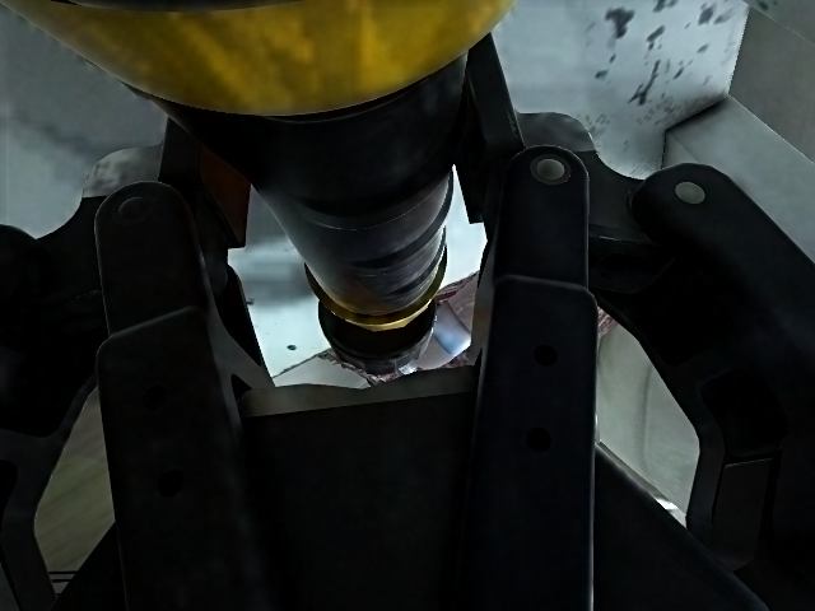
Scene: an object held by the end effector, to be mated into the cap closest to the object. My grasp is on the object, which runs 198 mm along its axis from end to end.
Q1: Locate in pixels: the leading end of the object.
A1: (380, 275)
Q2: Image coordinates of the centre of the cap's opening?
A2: (377, 304)
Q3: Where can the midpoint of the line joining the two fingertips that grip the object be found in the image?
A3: (340, 60)
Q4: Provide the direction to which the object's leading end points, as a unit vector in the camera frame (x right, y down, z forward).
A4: [0.01, 0.22, 0.97]
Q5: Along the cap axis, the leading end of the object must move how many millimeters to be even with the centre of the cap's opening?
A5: 17.9 mm
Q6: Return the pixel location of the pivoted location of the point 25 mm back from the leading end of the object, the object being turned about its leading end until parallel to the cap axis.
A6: (377, 236)
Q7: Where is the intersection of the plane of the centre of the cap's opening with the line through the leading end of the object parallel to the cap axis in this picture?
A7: (382, 298)
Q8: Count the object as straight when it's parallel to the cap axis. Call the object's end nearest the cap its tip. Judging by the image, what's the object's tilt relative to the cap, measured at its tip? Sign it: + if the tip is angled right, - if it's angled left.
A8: 3°
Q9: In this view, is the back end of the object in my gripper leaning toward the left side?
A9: Yes
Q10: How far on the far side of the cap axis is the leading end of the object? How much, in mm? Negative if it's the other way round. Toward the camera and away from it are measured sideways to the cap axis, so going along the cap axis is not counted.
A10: 3.0
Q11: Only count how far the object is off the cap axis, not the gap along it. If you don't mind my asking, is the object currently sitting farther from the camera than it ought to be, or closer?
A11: farther
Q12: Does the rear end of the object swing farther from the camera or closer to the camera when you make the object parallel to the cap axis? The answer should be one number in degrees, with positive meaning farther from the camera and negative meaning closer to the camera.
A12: 17
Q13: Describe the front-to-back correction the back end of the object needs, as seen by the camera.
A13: Leaning away from the camera
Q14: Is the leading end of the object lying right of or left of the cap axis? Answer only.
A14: Right
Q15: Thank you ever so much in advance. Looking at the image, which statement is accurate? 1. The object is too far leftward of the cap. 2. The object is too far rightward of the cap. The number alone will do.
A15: 2
